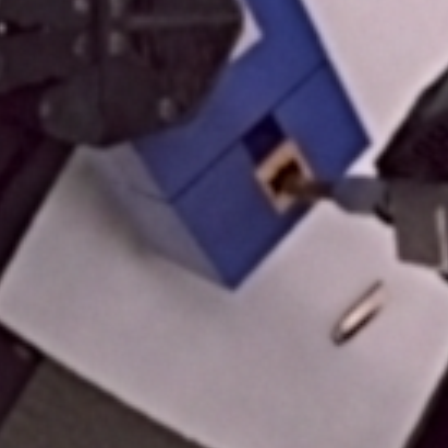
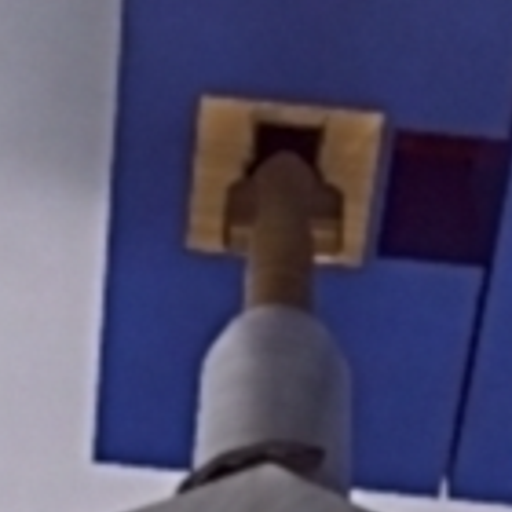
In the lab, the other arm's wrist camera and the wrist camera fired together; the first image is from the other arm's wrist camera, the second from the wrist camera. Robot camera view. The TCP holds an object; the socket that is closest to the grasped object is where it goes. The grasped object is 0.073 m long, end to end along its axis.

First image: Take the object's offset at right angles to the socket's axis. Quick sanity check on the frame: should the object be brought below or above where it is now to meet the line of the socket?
Above
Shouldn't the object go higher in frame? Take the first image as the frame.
Yes
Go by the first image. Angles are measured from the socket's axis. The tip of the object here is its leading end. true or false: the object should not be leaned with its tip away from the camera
false
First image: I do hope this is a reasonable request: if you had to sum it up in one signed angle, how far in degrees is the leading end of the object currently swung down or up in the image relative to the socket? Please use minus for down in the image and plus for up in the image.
-5°
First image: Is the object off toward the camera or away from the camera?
toward the camera
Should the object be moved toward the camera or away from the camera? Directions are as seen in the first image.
away from the camera
